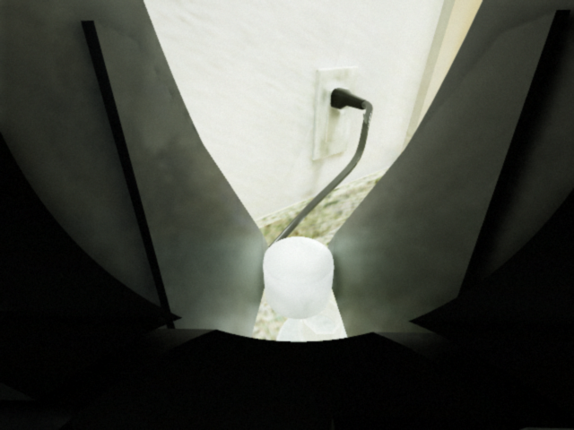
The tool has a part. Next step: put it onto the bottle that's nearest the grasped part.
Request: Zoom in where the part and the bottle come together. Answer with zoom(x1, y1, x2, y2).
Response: zoom(190, 210, 410, 430)
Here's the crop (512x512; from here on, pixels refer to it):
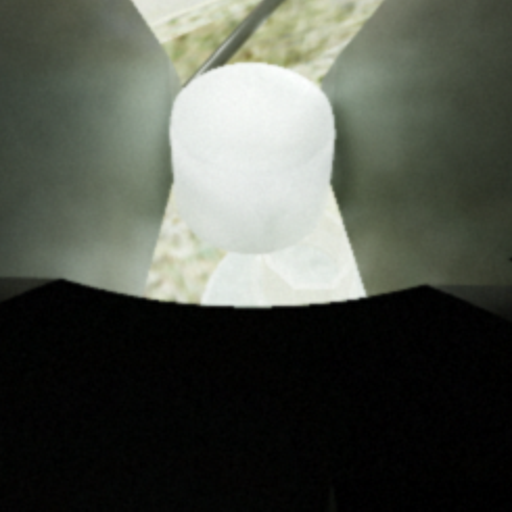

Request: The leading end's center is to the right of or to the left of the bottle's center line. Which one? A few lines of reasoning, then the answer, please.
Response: Leading end at (250, 185), bottle at (308, 244)
Gap along the axis ≈ 37.4 mm
Pushed straight on, it lands at (249, 285)
Its miss has a component of 55.3 px left
Scale that way ≈ 4.26 px/mm
Offset = 55.3 / 4.26 = 13.0 mm
Answer: left

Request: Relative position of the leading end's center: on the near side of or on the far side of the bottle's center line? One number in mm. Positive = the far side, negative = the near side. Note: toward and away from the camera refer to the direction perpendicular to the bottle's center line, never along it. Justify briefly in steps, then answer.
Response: Leading end at (250, 185), bottle at (308, 244)
Gap along the axis ≈ 37.4 mm
Pushed straight on, it lands at (249, 285)
Its miss has a component of 49.3 px to the near side
Scale that way ≈ 4.05 px/mm
Offset = 49.3 / 4.05 = 12.2 mm
Answer: -12.2

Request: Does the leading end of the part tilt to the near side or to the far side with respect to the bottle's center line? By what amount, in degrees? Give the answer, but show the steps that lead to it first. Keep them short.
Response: If it were straight, the part would be seen about 36° from end-on
It's seen about 40° from end-on
Its top leans 40 - 36 = 4° to the far side, so its leading end points to the near side
Answer: 4° to the near side

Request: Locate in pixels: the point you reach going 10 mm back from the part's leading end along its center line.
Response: (251, 147)

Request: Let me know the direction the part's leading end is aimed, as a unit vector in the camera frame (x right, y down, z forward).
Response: [0.01, 0.85, 0.53]

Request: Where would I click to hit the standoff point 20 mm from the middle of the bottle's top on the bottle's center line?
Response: (314, 194)

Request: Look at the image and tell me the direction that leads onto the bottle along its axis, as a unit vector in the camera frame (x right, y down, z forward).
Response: [0.02, 0.81, 0.59]

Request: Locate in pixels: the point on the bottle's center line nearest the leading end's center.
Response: (321, 143)

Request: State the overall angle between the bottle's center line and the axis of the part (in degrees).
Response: 4
